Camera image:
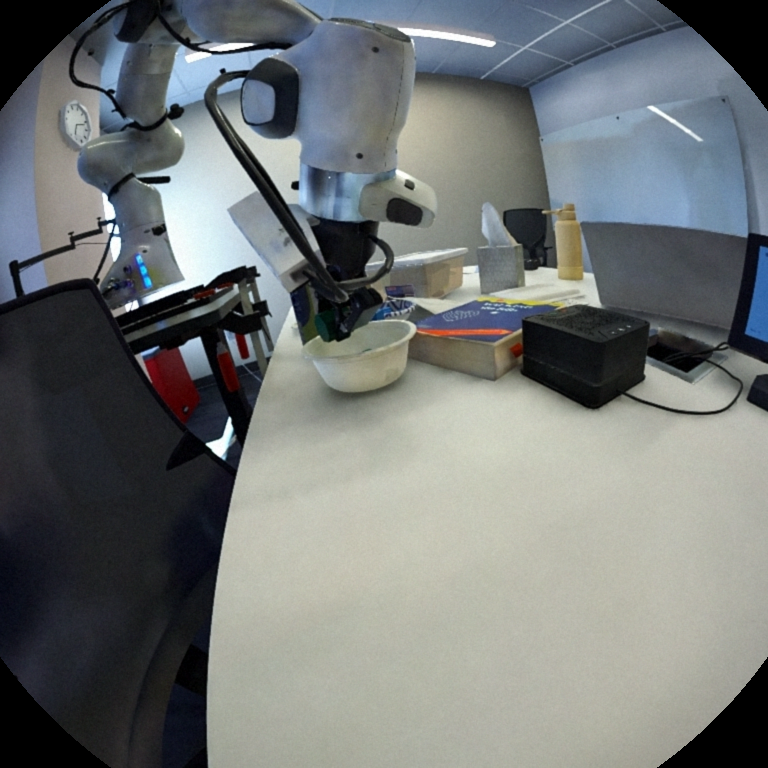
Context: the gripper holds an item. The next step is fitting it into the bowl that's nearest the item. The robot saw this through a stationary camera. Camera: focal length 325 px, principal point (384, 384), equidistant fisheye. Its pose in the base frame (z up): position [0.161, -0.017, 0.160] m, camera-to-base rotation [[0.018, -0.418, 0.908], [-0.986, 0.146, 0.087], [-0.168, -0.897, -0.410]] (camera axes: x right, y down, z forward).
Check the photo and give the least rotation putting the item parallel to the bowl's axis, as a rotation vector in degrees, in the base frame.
[6, -1, 0]
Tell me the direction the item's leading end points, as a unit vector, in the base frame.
[-0.01, -0.11, -0.99]
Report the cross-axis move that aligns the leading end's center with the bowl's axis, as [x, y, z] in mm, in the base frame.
[0.6, -24.6, 0.0]
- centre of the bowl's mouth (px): (357, 336)
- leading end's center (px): (339, 336)
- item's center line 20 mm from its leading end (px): (334, 322)
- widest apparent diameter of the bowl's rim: 106 px
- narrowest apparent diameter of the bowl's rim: 28 px
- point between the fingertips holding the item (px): (333, 328)
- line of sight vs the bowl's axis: 75°
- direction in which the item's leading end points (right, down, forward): [0.28, 0.88, 0.39]
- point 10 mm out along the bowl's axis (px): (356, 329)
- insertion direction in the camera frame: [0.17, 0.90, 0.41]
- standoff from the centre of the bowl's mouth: 4.9 mm
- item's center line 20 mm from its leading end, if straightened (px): (335, 322)
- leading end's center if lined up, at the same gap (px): (357, 333)
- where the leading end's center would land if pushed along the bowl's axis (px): (339, 339)
